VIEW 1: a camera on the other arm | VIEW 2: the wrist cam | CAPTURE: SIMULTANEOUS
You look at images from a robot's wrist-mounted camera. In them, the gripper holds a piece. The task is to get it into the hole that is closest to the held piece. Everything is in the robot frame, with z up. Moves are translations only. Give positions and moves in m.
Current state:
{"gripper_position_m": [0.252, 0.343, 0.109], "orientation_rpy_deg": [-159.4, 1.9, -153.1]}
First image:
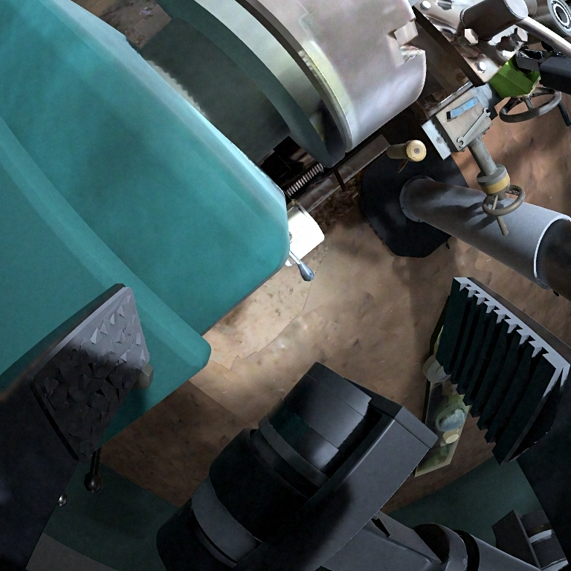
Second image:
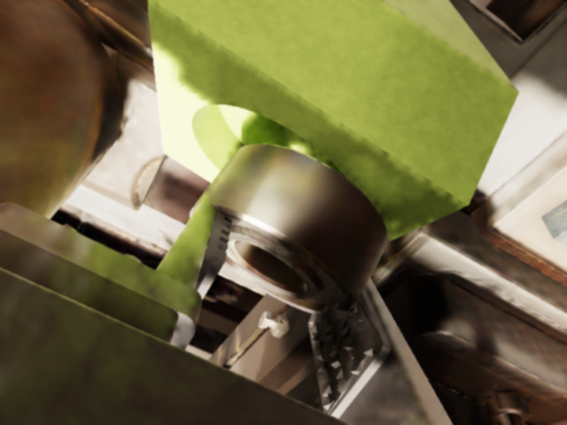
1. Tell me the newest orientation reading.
[-159.4, 1.9, -153.1]

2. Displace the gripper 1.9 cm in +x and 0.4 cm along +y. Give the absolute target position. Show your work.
Now at [0.252, 0.343, 0.109]
Move by [0.019, 0.004, 0.000]
x: 0.252 + 0.019 = 0.271
y: 0.343 + 0.004 = 0.347
z: 0.109 + 0.000 = 0.109
Answer: [0.271, 0.347, 0.109]
